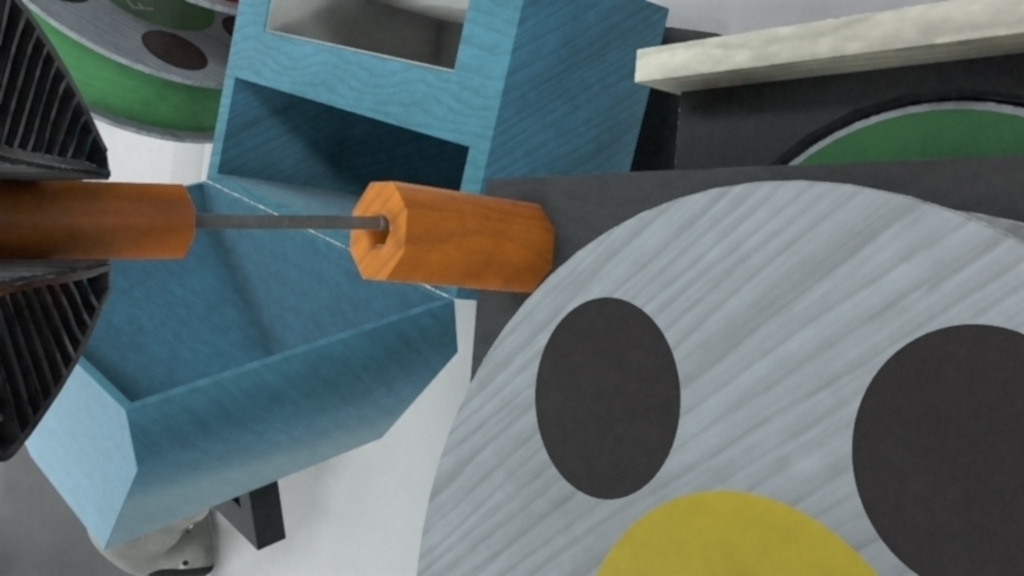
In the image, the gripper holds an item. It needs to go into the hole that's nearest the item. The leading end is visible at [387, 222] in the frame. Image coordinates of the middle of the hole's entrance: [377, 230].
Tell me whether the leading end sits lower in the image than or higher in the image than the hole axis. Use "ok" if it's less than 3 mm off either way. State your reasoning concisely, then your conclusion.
Leading end at [387, 222], hole at [377, 230]
Gap along the axis ≈ 0.9 mm
Pushed straight in, it lands at [391, 223]
Its miss has a component of 8.9 px toward the top of the picture
Scale that way ≈ 4.49 px/mm
Offset = 8.9 / 4.49 = 2.0 mm
Final answer: ok

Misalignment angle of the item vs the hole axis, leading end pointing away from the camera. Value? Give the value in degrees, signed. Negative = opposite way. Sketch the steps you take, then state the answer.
If it were straight, the item would be seen about 56° from end-on
It's seen about 55° from end-on
Its tail end leans 56 - 55 = 1° nearer to the camera, so its leading end points further from the camera
Final answer: 1

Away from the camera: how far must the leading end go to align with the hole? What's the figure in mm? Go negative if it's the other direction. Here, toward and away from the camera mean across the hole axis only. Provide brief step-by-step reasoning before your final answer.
Leading end at [387, 222], hole at [377, 230]
Gap along the axis ≈ 0.9 mm
Pushed straight in, it lands at [391, 223]
Its miss has a component of 13.2 px nearer to the camera
Scale that way ≈ 2.54 px/mm
Offset = 13.2 / 2.54 = 5.2 mm
Final answer: 5.2

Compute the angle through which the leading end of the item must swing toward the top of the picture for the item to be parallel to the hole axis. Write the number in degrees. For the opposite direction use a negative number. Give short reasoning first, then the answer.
Leading end at [387, 222]
50 mm back along its center line: [171, 221]
If it were straight, that would be at [171, 195]
The difference has a component of 25.2 px toward the bottom of the picture
At about 5.25 px/mm, that's 25.2 / 5.25 = 4.8 mm
Its tail end leans asin(4.8 / 50) = 6° that way, so its leading end points toward the top of the picture
Final answer: -6
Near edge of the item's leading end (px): [392, 223]
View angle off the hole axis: 56°
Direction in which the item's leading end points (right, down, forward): [0.75, -0.03, 0.66]
